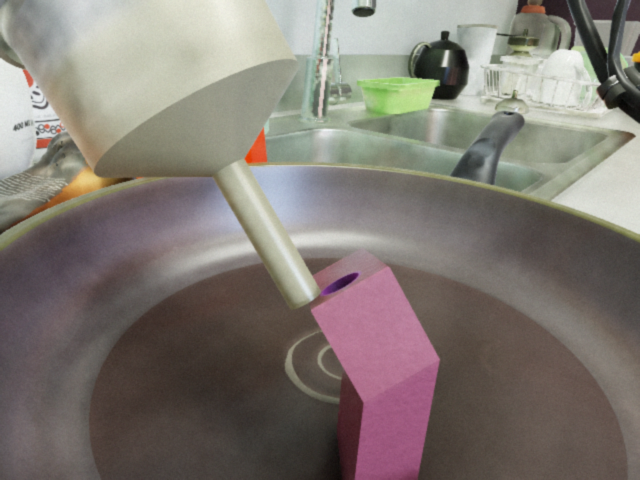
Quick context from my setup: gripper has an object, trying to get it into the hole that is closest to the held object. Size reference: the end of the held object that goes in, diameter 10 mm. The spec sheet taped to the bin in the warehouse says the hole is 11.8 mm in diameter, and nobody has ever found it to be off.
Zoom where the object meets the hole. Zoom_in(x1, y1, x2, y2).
zoom_in(210, 170, 400, 360)
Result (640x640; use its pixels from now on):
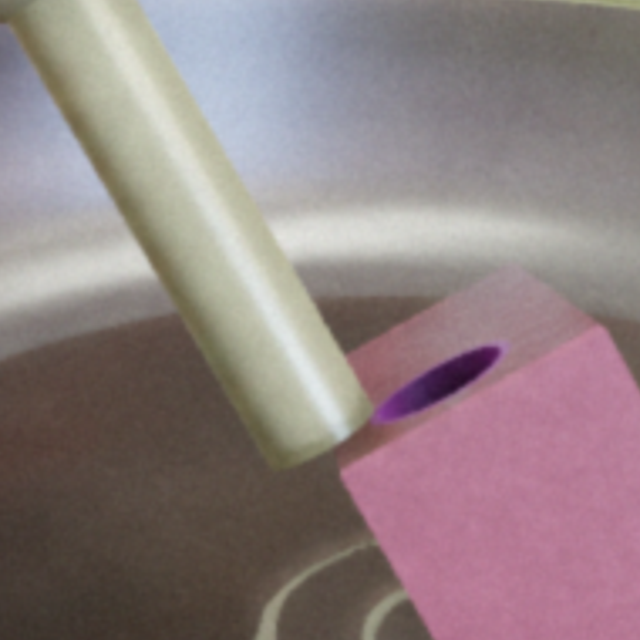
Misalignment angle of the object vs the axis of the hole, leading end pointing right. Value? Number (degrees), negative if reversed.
0.5
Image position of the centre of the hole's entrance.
[439, 382]
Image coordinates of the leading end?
[322, 437]
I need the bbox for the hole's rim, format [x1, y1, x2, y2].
[378, 345, 501, 419]
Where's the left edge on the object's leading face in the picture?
[270, 467]
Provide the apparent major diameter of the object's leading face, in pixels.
119 px
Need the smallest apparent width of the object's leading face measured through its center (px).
25 px
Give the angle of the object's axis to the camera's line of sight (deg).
77.7°
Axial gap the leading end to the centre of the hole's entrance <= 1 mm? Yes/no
yes
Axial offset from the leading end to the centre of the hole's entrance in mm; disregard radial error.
1 mm
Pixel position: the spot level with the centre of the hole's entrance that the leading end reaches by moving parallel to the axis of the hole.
[325, 444]
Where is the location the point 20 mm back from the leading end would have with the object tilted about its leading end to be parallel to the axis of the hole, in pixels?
[203, 231]
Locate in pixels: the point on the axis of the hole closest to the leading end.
[435, 375]
